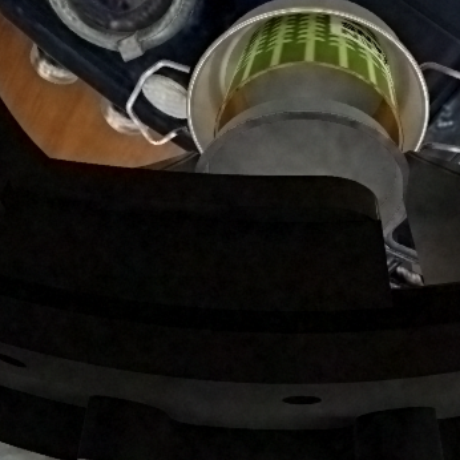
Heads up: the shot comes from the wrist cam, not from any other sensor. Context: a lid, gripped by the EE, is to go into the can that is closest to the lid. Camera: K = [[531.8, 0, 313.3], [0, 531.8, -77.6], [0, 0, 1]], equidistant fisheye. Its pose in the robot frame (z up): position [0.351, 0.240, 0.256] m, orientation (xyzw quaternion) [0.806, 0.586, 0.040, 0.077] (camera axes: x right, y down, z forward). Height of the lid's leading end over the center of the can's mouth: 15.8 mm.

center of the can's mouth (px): (308, 145)
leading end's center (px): (302, 173)
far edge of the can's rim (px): (303, 212)
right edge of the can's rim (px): (399, 149)
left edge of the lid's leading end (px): (206, 168)
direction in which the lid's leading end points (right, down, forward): [-0.03, -0.26, 0.96]
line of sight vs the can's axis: 34°
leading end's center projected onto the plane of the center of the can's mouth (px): (304, 145)

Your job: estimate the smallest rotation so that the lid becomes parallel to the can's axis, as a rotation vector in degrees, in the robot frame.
[1, -6, 0]

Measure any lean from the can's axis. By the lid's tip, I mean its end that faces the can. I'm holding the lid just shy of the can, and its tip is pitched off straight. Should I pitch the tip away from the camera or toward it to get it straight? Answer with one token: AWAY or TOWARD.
AWAY

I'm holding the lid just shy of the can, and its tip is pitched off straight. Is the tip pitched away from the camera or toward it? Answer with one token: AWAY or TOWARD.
TOWARD

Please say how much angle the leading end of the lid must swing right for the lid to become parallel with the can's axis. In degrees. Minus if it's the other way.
3

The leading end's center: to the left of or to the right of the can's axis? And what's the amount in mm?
left, 1.2 mm
